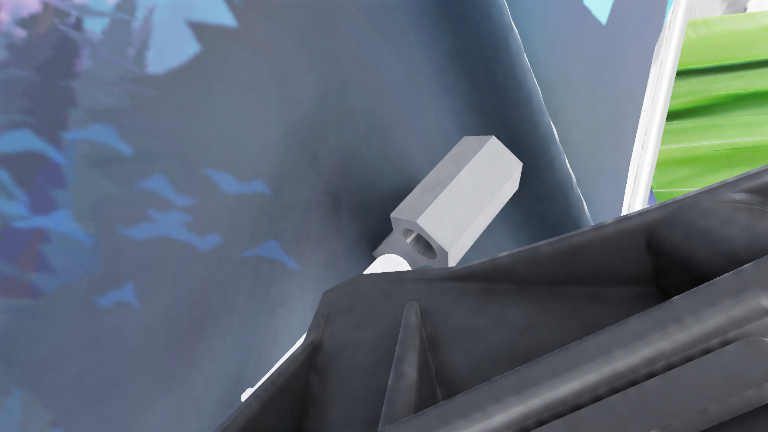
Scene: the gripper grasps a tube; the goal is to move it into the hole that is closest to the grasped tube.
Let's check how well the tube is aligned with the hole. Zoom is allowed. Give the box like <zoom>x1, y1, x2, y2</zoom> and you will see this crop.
<zoom>380, 200, 480, 300</zoom>
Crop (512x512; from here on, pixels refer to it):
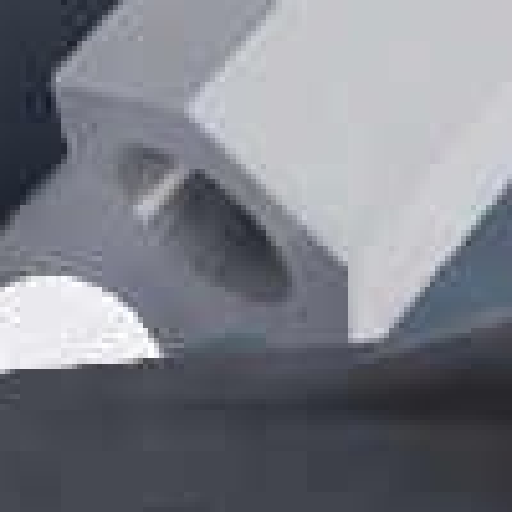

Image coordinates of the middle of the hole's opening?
[201, 226]

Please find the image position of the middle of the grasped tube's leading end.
[113, 324]

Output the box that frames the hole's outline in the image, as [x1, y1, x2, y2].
[115, 146, 291, 304]

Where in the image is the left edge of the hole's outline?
[117, 152]

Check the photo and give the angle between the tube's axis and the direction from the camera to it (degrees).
58

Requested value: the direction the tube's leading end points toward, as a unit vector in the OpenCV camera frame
[0.59, -0.57, 0.58]

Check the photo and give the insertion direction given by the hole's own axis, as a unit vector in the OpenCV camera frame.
[0.65, -0.68, 0.35]

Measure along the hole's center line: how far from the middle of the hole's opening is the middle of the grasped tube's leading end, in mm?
8.5 mm

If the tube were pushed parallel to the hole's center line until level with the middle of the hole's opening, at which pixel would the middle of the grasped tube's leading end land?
[204, 220]

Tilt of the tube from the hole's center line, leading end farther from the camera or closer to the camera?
Farther

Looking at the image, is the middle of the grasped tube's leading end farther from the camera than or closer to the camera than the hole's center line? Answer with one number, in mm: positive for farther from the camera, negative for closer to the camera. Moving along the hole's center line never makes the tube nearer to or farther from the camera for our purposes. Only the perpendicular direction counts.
-1.1

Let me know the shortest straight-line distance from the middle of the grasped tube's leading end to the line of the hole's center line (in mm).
1.1
